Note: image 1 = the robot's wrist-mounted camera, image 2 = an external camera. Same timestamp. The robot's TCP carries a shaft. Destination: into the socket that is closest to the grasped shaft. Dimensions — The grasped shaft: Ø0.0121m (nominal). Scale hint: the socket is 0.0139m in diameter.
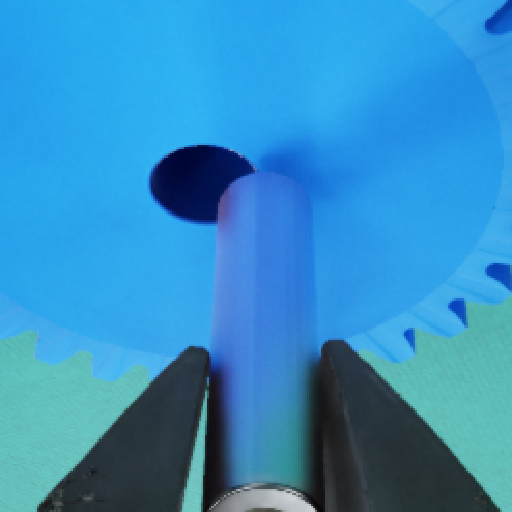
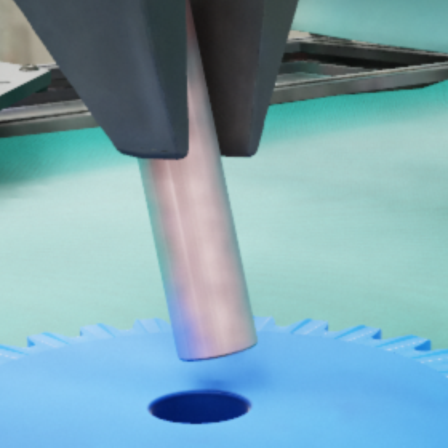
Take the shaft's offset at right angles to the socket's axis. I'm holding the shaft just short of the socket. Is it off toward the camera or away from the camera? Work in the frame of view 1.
It's off toward the camera.
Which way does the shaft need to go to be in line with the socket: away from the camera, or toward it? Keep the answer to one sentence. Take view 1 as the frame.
It needs to go away from the camera.
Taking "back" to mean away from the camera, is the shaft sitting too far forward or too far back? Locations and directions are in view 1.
too far forward
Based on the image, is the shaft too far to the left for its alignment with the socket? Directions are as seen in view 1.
No
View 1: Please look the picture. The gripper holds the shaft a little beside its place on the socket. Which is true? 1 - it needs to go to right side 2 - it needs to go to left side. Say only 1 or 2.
2
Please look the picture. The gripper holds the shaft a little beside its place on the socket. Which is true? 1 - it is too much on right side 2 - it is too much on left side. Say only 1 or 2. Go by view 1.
1
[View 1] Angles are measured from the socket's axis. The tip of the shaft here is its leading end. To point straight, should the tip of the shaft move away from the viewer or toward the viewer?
toward
